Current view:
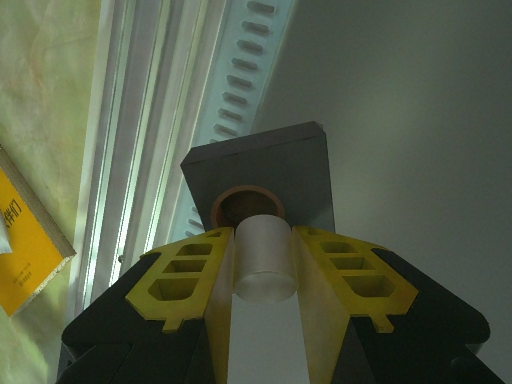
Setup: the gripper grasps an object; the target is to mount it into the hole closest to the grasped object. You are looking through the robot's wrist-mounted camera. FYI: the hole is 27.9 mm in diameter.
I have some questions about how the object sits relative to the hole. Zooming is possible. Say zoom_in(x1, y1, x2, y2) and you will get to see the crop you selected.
zoom_in(170, 160, 330, 320)
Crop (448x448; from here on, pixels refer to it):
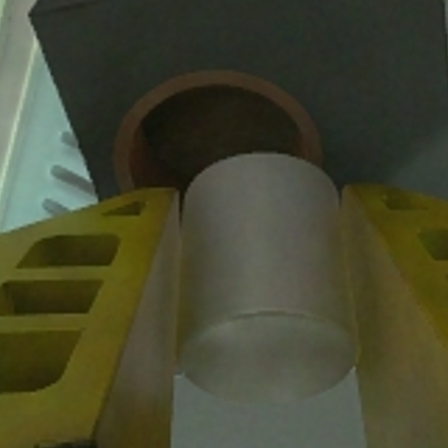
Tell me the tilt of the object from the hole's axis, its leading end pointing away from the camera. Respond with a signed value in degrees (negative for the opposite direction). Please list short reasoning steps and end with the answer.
If it were straight, the object would be seen about 37° from end-on
It's seen about 50° from end-on
Its rear end leans 50 - 37 = 13° away from the camera, so its leading end points toward the camera
Answer: -13
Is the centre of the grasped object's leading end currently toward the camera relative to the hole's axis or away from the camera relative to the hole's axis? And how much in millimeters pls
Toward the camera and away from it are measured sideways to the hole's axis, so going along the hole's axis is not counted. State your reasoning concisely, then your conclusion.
Leading end at (261, 206), hole at (218, 164)
Gap along the axis ≈ 3.6 mm
Pushed straight in, it lands at (260, 192)
Its miss has a component of 29.4 px away from the camera
Scale that way ≈ 5.25 px/mm
Offset = 29.4 / 5.25 = 5.6 mm
Answer: away, 5.6 mm
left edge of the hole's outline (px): (128, 165)
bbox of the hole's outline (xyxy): [128, 84, 307, 235]
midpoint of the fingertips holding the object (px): (261, 216)
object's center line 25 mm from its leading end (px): (267, 356)
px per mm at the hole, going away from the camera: 5.4
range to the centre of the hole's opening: 11.5 cm
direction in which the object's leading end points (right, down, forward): [-0.01, -0.66, 0.75]
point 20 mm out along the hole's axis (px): (215, 247)
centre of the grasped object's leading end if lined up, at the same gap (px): (217, 177)
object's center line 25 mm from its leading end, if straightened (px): (268, 327)
